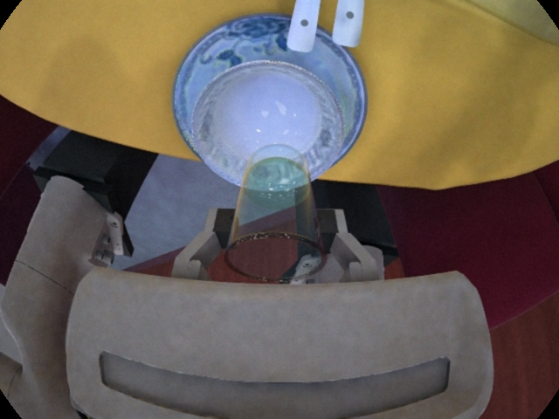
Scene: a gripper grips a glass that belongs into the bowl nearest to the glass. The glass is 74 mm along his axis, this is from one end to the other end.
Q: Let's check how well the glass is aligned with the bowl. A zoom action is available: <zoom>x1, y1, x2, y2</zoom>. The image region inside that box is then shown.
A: <zoom>160, 0, 480, 320</zoom>
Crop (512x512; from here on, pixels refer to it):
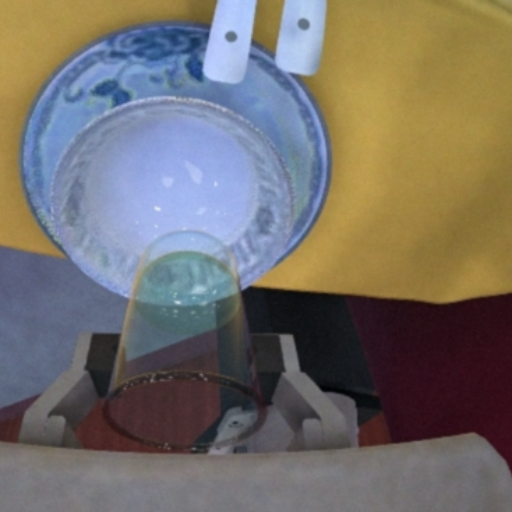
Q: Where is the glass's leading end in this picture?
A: [187, 265]
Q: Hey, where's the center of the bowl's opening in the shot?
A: [171, 220]
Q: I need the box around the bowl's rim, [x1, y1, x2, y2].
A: [54, 103, 290, 303]
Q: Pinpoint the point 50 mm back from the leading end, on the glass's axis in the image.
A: [185, 360]
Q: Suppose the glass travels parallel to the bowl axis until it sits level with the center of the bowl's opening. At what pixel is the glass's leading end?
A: [188, 240]
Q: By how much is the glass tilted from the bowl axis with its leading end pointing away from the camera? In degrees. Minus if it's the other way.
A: 0
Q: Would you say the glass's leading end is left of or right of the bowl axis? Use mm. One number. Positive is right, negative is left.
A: 8.2
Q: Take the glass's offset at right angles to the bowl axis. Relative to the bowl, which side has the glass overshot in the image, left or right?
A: Right
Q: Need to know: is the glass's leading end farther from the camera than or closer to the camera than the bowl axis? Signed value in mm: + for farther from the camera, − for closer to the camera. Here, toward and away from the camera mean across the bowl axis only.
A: 11.0
